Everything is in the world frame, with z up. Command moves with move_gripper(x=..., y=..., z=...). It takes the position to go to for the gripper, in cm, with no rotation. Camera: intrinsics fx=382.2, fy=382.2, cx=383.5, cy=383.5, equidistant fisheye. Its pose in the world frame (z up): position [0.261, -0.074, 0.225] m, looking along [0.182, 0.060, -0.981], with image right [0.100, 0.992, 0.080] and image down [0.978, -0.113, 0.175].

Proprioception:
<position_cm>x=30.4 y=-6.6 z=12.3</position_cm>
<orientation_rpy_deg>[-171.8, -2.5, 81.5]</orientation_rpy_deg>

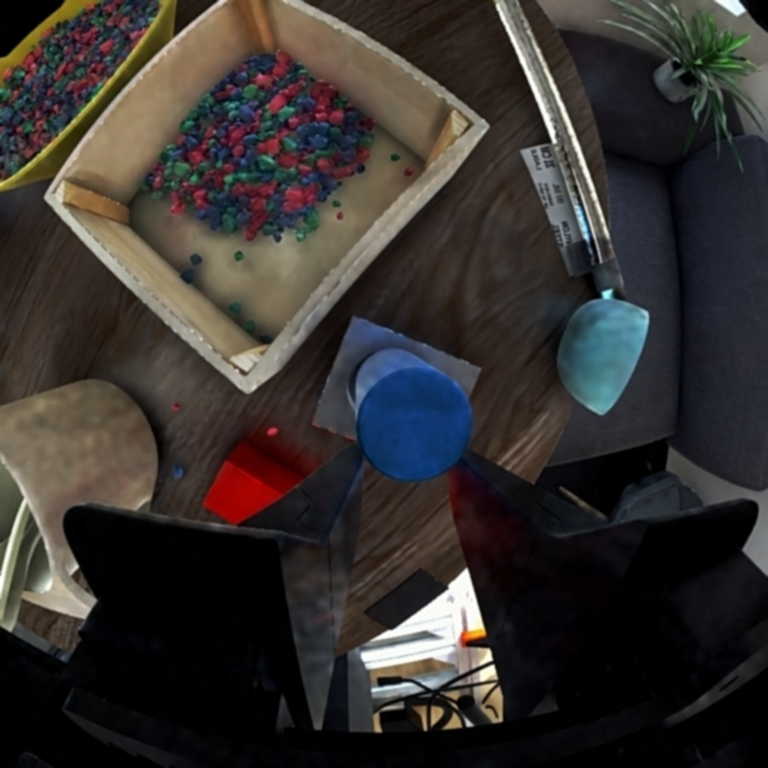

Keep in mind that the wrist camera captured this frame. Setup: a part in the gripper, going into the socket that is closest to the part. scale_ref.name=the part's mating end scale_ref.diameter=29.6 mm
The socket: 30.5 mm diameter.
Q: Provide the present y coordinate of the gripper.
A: -6.6 cm
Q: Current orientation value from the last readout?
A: [-171.8, -2.5, 81.5]
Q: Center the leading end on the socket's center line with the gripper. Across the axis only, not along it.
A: move_gripper(x=30.6, y=-6.9, z=12.3)
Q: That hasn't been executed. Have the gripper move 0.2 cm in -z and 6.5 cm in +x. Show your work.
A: Now at x=30.4 y=-6.6 z=12.3
Move by x=6.5 y=0.0 z=-0.2
x: 30.4 + 6.5 = 36.9
y: -6.6 + 0.0 = -6.6
z: 12.3 - 0.2 = 12.1
Answer: move_gripper(x=36.9, y=-6.6, z=12.1)
